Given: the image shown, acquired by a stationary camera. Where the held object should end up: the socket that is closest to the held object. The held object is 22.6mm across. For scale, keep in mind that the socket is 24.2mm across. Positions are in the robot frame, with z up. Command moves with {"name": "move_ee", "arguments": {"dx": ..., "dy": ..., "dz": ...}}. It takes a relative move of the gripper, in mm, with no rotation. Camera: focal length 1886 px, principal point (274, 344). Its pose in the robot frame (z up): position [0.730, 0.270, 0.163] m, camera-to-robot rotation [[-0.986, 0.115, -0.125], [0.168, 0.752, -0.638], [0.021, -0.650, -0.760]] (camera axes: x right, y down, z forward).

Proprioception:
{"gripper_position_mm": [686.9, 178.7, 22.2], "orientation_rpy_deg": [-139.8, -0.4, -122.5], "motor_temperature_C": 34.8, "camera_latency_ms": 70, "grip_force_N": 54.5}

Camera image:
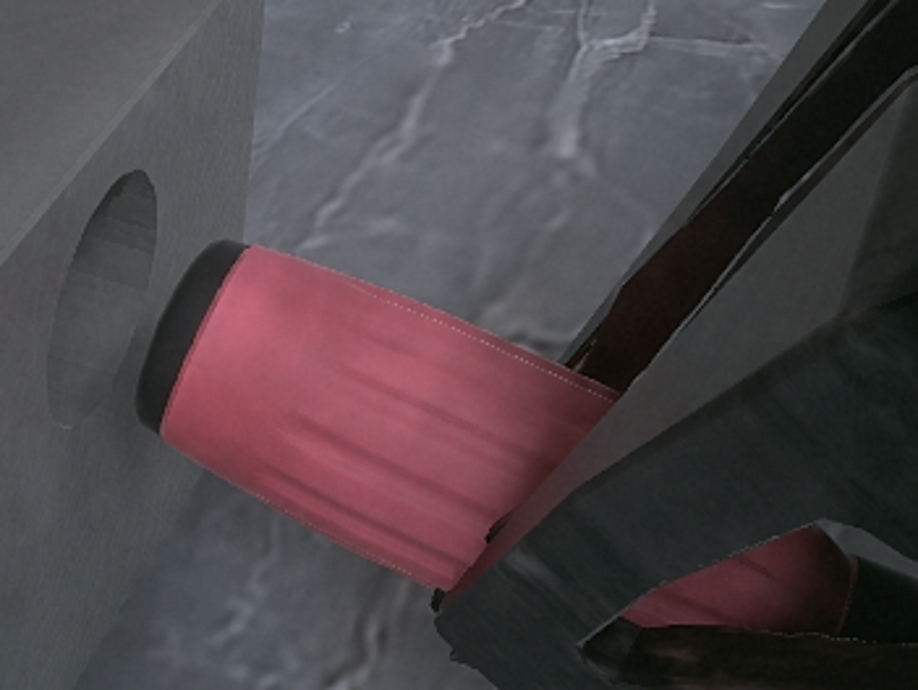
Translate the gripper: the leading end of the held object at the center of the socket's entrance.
{"name": "move_ee", "arguments": {"dx": 5.0, "dy": -3.1, "dz": 0.4}}

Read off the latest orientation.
[-139.8, -0.4, -122.5]

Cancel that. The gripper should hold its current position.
{"name": "move_ee", "arguments": {"dx": 0.0, "dy": 0.0, "dz": 0.0}}
